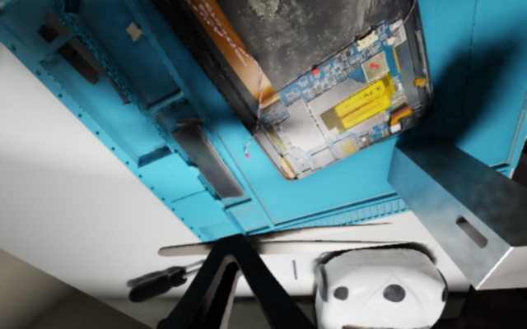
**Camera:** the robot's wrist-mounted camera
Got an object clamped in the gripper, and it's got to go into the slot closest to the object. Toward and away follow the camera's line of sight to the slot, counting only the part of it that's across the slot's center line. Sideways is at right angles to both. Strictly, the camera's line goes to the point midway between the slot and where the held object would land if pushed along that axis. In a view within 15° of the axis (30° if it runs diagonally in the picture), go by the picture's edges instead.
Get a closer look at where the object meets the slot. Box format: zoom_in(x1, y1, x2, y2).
zoom_in(297, 99, 527, 329)
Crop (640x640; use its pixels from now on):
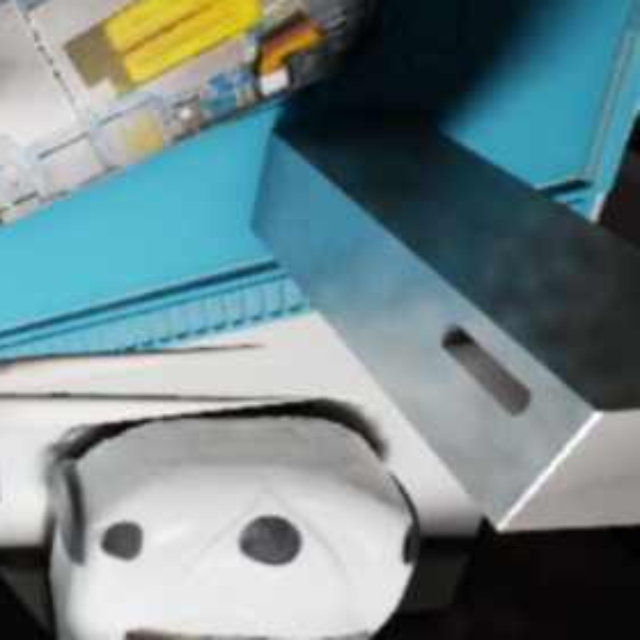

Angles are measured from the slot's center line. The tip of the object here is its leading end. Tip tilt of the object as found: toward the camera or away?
As found, the tip is tilted 2° away from the camera.

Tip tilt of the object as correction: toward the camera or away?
As correction, the tip should be tilted 2° toward the camera.

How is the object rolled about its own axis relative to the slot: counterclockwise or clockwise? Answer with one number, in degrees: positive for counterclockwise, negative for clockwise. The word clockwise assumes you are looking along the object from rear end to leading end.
+9

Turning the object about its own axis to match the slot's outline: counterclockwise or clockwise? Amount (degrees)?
Clockwise, 9°

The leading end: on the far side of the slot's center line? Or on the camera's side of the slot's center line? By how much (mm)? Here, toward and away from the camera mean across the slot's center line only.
Far side, 0.2 mm

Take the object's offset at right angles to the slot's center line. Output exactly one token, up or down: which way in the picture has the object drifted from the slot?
up

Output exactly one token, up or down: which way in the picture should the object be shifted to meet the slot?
down

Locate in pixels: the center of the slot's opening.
[482, 367]

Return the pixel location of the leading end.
[289, 369]

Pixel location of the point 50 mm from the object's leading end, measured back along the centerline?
[20, 393]

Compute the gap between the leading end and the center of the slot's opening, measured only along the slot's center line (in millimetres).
31.3 mm

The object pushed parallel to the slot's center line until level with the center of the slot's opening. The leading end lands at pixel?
[475, 353]

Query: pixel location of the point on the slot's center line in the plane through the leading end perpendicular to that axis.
[294, 383]
